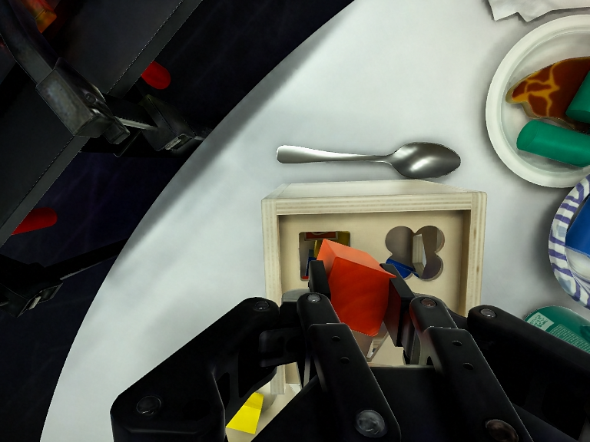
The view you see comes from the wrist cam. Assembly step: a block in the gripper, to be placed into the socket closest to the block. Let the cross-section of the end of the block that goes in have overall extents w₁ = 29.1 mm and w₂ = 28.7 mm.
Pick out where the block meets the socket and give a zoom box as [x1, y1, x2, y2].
[260, 210, 400, 350]
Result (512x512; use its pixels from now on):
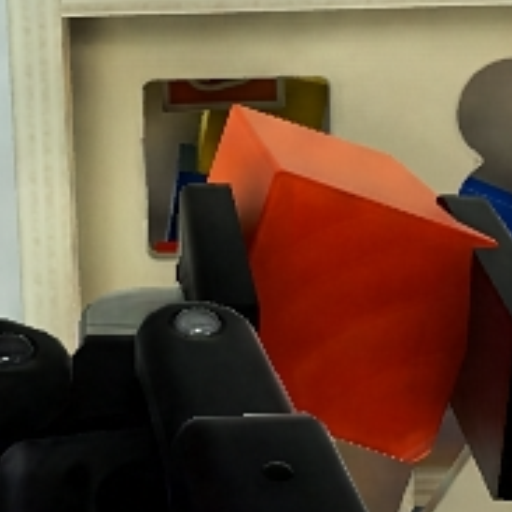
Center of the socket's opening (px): [237, 170]
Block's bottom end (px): [286, 210]
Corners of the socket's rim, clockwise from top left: [141, 80], [330, 76], [331, 258], [147, 260]
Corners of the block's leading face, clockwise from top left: [232, 102], [395, 154], [339, 317], [178, 266]
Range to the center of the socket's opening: 23.5 cm
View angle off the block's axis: 14°
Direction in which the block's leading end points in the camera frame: [0.00, -0.08, 1.00]
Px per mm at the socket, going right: 5.3
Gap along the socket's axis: 24.6 mm
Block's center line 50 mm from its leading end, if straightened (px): [313, 331]
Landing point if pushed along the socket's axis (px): [277, 169]
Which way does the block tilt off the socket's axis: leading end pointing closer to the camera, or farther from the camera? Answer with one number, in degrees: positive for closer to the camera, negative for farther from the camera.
-5
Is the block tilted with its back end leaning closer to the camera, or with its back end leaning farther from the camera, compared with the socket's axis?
Closer
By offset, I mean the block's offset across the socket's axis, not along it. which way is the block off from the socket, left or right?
right
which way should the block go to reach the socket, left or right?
left
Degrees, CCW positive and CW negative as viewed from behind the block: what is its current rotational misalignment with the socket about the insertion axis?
-20°
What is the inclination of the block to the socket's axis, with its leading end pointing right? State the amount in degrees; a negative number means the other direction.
-4
